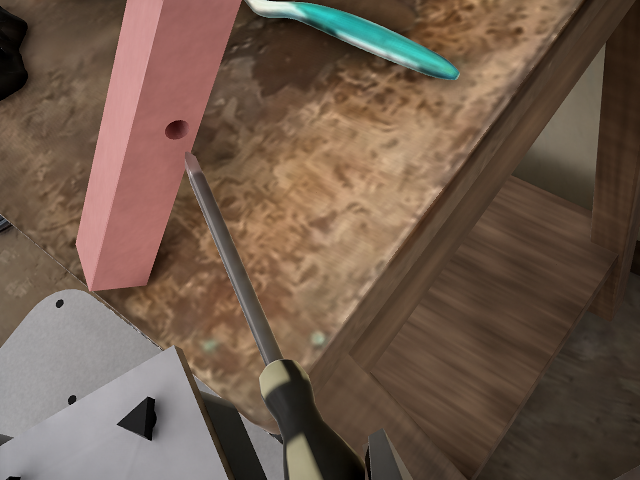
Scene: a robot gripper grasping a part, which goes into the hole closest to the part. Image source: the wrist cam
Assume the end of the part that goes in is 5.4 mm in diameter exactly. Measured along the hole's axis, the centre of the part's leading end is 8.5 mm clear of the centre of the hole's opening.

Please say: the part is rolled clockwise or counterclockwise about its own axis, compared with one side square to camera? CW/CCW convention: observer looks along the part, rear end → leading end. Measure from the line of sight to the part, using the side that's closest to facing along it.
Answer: clockwise
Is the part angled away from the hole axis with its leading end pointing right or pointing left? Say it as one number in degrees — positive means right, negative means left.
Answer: 1
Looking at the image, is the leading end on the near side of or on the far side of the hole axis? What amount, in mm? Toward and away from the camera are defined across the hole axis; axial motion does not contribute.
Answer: far side, 3.2 mm
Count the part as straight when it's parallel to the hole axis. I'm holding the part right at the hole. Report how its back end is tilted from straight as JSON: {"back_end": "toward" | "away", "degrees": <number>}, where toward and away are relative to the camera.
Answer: {"back_end": "toward", "degrees": 5}
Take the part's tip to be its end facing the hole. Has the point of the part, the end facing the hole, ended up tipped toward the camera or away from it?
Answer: Away from it
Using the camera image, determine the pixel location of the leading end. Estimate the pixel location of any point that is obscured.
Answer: [186, 152]
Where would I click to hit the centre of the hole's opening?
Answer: [177, 129]
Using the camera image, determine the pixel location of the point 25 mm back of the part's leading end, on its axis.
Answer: [206, 200]
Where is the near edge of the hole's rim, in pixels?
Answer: [173, 121]
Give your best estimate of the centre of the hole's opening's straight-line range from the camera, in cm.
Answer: 24.6 cm
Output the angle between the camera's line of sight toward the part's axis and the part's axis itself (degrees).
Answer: 42 degrees
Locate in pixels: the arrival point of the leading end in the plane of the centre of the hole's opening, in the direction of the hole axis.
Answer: [179, 136]
